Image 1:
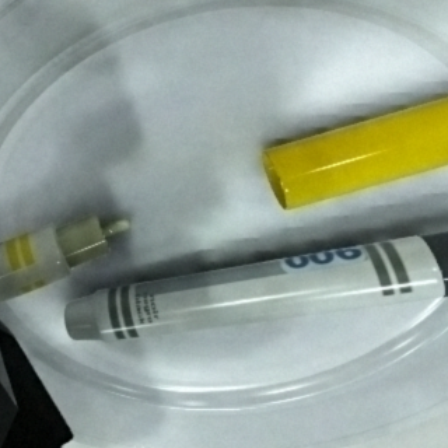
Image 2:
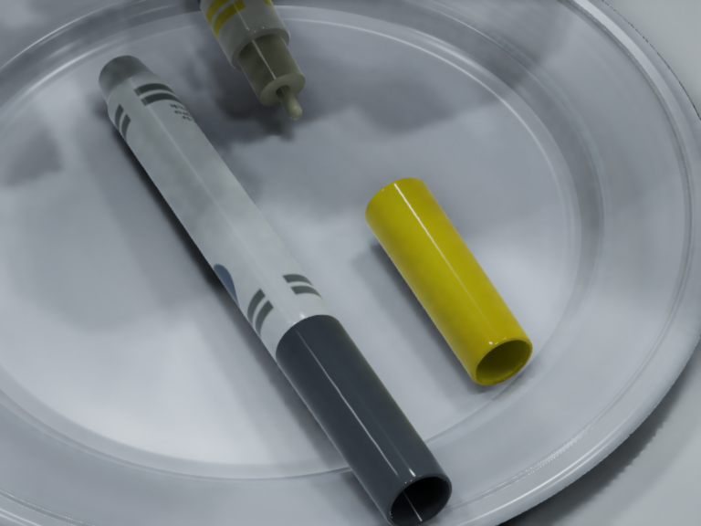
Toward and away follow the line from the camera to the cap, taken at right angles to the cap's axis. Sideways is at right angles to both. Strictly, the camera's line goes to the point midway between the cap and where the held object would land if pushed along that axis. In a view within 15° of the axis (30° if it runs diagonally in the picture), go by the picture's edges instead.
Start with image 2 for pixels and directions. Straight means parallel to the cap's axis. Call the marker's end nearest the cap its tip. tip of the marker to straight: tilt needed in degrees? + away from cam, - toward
-8°

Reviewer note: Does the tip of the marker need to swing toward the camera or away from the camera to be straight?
The tip needs to swing 8° toward the camera.

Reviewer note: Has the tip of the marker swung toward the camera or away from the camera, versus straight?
The tip has swung 8° away from the camera.

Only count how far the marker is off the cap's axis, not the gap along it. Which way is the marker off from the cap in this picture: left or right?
left

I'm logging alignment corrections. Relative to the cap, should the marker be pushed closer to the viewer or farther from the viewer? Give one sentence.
It should be pushed closer to the viewer.

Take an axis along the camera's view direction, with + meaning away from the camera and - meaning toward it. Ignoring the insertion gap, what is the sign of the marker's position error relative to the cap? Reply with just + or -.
+

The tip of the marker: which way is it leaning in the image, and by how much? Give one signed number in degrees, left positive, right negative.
4°

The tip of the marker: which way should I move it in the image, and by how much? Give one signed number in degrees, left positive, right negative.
-4°
